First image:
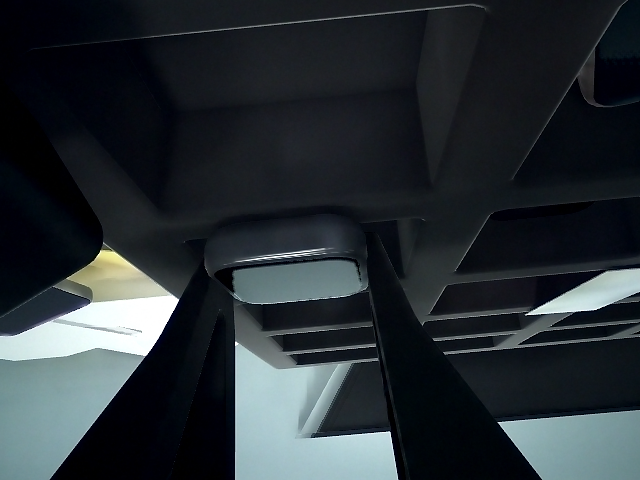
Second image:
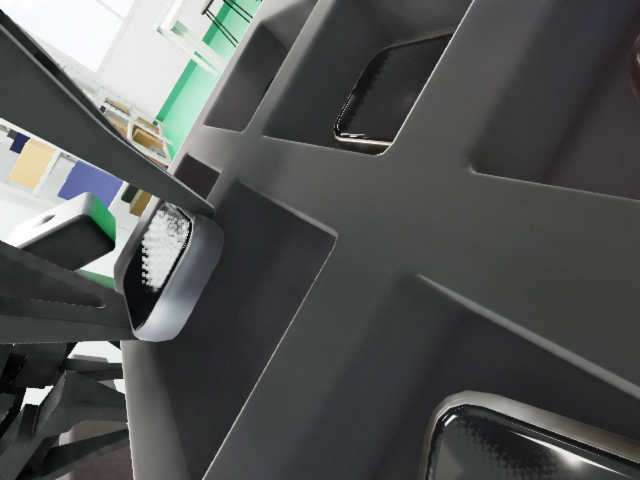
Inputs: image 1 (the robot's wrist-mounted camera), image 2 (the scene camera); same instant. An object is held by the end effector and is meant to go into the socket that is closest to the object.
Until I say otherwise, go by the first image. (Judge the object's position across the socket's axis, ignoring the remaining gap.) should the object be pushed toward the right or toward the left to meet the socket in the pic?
toward the right
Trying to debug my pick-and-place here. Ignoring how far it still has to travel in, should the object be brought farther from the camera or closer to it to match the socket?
Farther
